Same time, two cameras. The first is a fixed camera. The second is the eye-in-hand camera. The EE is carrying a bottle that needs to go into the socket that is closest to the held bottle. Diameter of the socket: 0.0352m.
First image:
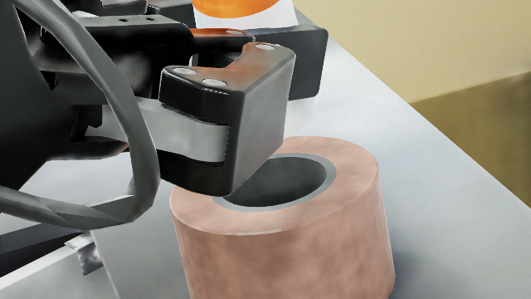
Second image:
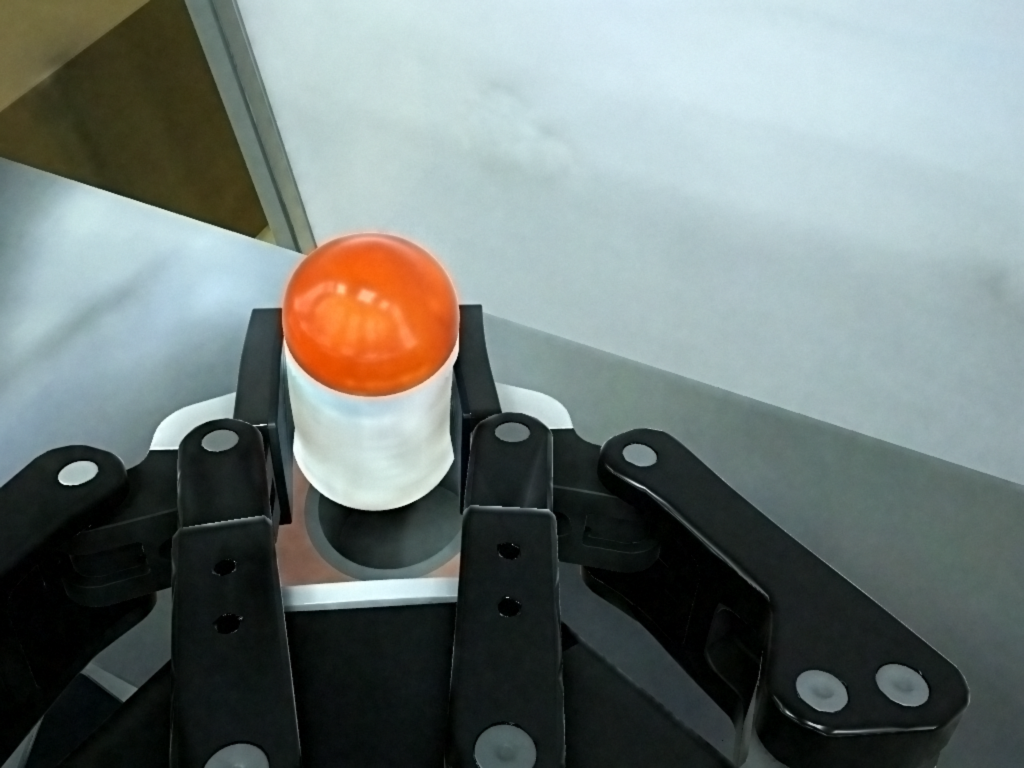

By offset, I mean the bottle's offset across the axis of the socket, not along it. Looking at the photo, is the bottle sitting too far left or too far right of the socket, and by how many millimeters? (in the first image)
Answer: Too far right, 1.3 mm

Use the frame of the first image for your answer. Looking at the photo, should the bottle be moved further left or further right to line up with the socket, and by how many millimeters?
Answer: Further left, 1.3 mm

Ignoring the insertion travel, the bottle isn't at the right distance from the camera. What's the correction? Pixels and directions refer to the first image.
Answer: Bring it closer to the camera.

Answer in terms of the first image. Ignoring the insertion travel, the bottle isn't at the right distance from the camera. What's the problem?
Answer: It's too far from the camera.

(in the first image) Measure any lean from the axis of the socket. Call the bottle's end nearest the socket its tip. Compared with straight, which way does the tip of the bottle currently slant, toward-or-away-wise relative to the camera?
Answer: Away from the camera
